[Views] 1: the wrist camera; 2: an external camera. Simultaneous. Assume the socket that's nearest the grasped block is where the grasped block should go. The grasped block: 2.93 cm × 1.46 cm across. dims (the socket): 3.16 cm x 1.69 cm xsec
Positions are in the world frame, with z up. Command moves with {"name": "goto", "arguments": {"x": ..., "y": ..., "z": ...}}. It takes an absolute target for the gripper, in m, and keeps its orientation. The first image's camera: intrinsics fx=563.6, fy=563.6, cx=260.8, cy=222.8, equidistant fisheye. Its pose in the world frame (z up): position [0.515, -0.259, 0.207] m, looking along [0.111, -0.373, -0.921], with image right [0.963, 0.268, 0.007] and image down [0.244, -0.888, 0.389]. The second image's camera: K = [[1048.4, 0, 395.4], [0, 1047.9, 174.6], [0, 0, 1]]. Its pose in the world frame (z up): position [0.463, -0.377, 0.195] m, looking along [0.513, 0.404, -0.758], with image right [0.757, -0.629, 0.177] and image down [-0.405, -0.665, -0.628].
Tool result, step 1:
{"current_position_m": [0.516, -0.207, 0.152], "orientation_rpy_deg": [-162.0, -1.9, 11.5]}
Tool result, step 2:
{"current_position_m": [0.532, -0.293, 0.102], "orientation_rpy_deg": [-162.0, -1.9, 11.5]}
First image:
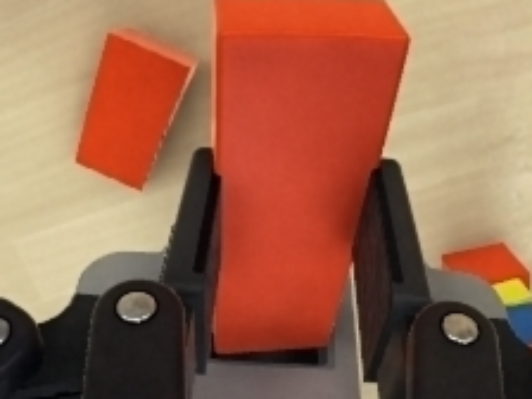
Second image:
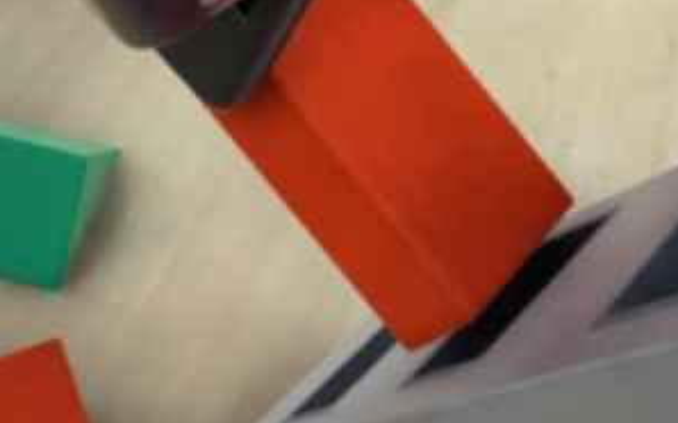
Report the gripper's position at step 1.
[0.516, -0.207, 0.152]

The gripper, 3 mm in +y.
{"name": "goto", "arguments": {"x": 0.532, "y": -0.290, "z": 0.102}}
